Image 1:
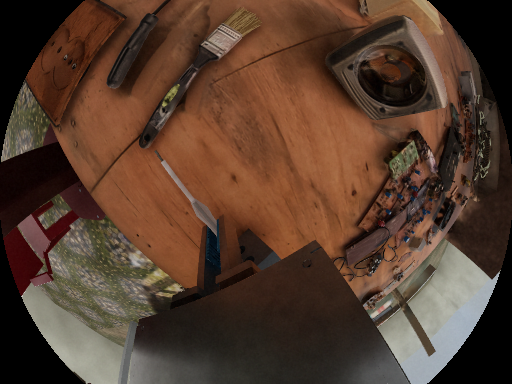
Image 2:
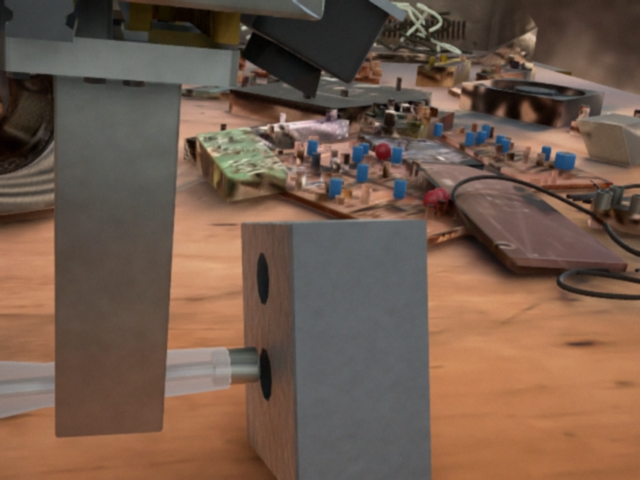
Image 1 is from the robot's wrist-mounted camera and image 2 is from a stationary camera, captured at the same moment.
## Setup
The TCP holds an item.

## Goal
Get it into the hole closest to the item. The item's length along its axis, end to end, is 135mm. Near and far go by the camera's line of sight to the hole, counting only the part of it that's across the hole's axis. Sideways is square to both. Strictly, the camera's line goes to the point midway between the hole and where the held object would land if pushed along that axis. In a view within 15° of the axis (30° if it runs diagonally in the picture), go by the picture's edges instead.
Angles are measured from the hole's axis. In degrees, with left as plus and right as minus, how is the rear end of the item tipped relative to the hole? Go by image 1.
-2°
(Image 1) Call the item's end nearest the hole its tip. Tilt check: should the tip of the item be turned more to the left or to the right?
right
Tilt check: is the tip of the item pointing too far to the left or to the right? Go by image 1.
left
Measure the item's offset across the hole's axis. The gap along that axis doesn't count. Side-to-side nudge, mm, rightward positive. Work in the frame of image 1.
3 mm
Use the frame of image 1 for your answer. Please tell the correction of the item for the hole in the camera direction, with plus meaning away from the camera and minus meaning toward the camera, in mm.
+3 mm
